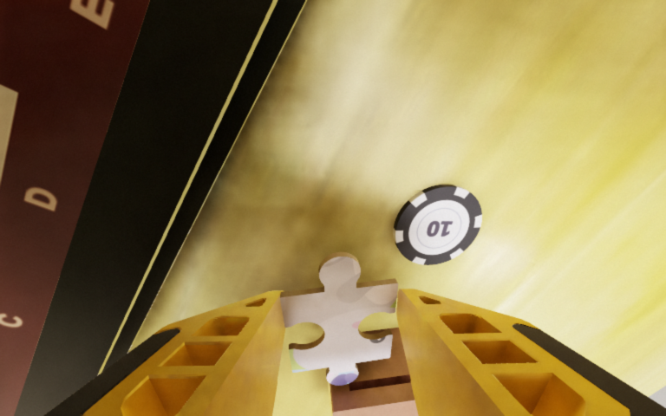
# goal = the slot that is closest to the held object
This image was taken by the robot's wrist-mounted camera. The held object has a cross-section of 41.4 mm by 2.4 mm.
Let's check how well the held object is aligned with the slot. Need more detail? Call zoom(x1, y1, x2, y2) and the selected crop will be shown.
zoom(170, 116, 470, 416)
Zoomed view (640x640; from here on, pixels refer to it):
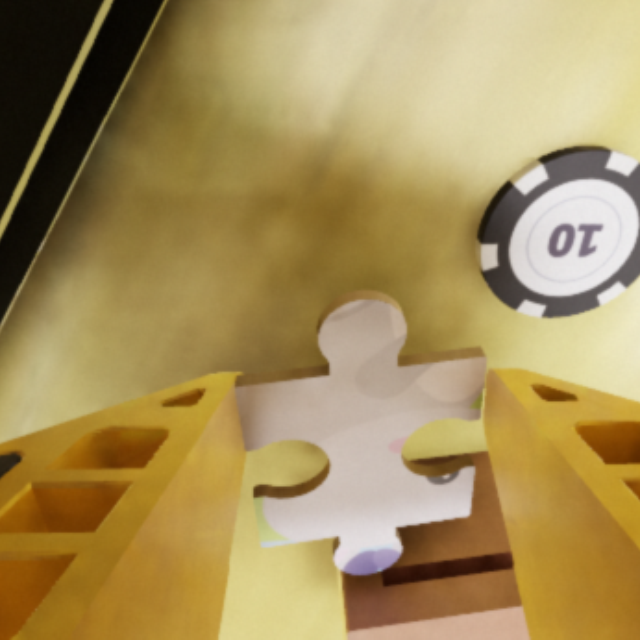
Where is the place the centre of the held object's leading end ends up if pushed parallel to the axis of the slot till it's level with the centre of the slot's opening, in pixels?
(367, 576)
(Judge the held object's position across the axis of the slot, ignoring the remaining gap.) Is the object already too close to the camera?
Yes
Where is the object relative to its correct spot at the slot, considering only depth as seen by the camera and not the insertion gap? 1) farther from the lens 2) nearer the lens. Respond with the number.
2
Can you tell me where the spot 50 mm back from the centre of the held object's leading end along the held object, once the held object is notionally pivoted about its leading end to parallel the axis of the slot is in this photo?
(363, 388)
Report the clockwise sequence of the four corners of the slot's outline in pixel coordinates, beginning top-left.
(380, 569), (570, 543), (578, 559), (383, 586)
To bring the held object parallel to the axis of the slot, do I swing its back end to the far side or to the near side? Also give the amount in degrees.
far side, 1°
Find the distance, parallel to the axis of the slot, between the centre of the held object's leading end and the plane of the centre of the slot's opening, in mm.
2.8 mm
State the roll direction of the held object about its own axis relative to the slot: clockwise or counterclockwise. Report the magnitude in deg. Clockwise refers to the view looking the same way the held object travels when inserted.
counterclockwise, 1°
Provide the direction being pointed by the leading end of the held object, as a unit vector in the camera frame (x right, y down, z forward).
[0.03, 0.89, 0.45]
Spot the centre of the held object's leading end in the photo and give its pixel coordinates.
(367, 568)
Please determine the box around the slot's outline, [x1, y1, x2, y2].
[380, 543, 578, 586]
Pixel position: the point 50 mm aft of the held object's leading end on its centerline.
(363, 393)
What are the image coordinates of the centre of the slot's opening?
(479, 564)
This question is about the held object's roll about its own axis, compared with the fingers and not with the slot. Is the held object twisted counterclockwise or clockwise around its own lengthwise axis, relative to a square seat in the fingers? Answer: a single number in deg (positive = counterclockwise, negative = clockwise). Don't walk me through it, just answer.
7
